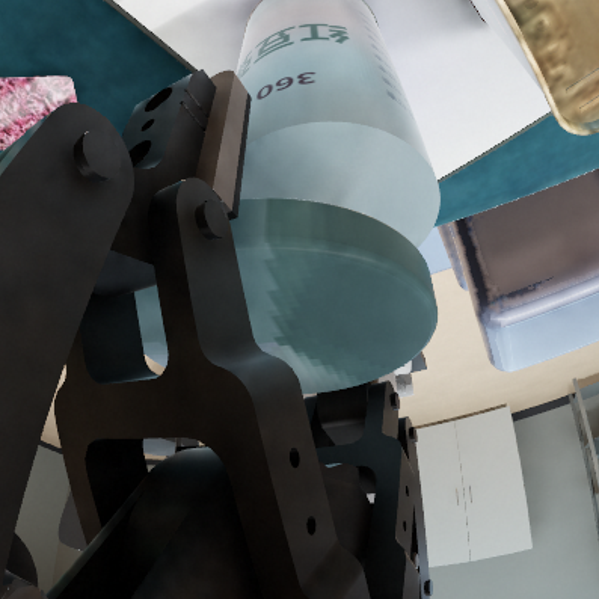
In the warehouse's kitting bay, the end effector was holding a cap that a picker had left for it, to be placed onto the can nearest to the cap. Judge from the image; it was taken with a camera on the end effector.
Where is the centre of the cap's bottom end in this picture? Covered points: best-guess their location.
(277, 303)
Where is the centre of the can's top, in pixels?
(325, 218)
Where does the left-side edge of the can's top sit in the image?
(209, 220)
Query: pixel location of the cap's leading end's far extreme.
(283, 363)
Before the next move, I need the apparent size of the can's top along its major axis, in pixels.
231
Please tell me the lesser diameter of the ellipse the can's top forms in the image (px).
162
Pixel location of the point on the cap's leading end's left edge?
(133, 299)
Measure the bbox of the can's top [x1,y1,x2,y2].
[209, 121, 439, 284]
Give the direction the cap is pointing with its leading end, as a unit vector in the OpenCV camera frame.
[0.03, -0.69, 0.72]
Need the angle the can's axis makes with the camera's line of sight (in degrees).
47
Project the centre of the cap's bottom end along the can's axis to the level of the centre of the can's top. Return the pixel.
(281, 199)
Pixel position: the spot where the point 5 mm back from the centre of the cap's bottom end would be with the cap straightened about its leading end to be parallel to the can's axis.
(276, 323)
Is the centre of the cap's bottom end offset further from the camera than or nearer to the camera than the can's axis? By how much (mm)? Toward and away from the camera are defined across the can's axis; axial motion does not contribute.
8 mm nearer
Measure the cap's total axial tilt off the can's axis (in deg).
1
